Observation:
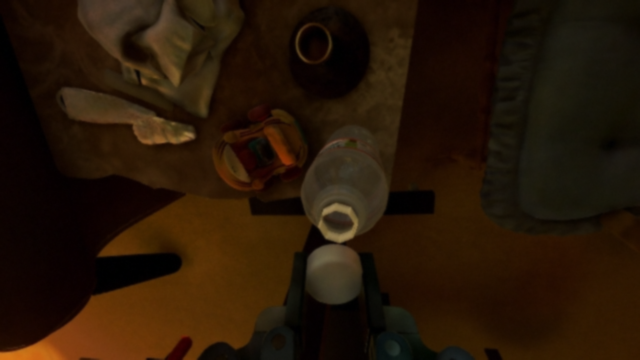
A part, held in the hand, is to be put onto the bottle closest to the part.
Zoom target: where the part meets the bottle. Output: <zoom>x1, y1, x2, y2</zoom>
<zoom>270, 180, 410, 320</zoom>
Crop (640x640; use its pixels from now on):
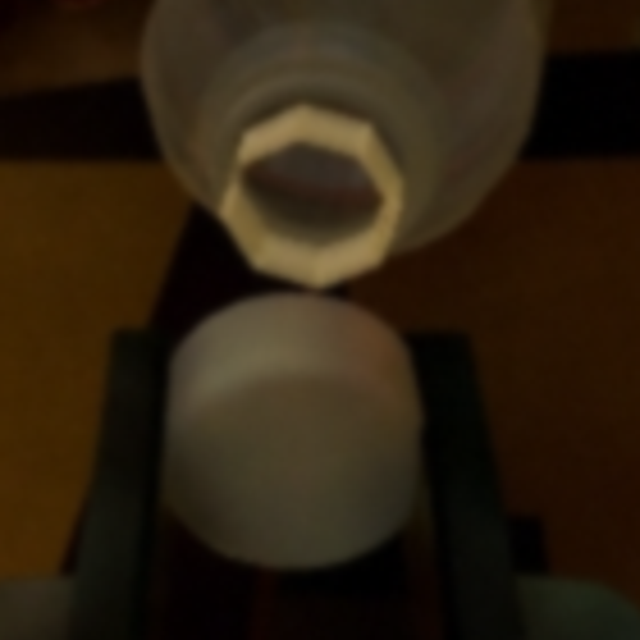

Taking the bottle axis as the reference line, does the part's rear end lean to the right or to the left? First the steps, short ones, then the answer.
Leading end at (291, 399)
10 mm back along its center line: (294, 468)
If it were straight, that would be at (280, 466)
The difference has a component of 14.4 px to the right
At about 10.02 px/mm, that's 14.4 / 10.02 = 1.4 mm
Its rear end leans asin(1.4 / 10) = 8° that way, so its leading end points to the left
Final answer: Right

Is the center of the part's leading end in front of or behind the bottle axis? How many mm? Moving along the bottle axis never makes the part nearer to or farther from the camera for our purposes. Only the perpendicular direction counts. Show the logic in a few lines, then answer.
Leading end at (291, 399), bottle at (308, 211)
Gap along the axis ≈ 24.9 mm
Pushed straight on, it lands at (313, 270)
Its miss has a component of 57.3 px away from the viewer
Scale that way ≈ 6.75 px/mm
Offset = 57.3 / 6.75 = 8.5 mm
Final answer: Behind, 8.5 mm

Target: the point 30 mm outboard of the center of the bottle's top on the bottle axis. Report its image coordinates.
(279, 363)
